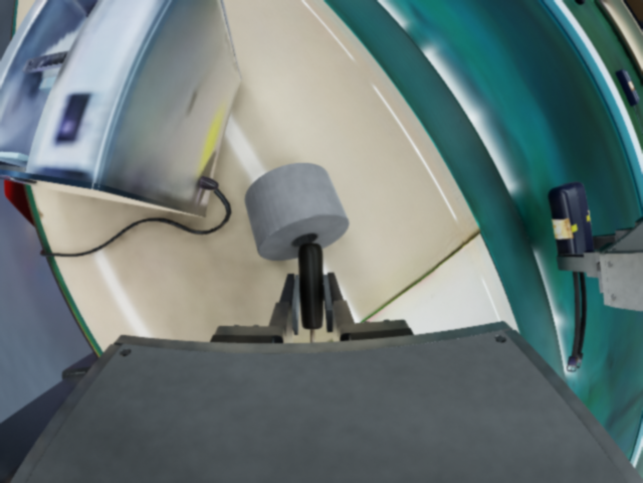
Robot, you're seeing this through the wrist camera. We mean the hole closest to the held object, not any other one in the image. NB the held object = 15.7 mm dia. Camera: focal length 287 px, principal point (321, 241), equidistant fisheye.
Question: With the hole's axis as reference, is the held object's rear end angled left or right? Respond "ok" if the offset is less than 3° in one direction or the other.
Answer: Left
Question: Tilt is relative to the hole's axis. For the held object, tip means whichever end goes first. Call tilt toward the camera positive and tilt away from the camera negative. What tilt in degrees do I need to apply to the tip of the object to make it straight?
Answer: -11.7°
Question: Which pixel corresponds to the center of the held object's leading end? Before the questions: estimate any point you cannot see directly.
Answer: (310, 243)
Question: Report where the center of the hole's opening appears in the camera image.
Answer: (304, 240)
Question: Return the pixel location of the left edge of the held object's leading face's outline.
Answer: (299, 244)
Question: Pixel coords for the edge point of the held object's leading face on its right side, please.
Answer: (320, 243)
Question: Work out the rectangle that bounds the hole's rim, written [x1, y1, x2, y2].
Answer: [292, 233, 317, 246]
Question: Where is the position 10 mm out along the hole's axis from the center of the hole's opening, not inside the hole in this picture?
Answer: (309, 254)
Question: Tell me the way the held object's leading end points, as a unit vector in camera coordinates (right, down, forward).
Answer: [-0.03, -0.99, 0.16]
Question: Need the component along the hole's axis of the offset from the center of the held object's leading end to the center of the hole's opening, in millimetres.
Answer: 2.7 mm
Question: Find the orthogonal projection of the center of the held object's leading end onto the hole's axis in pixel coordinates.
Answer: (306, 244)
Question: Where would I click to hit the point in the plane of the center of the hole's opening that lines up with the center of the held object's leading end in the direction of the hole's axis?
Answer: (308, 240)
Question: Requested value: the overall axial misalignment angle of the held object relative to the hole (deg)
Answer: 21.5°
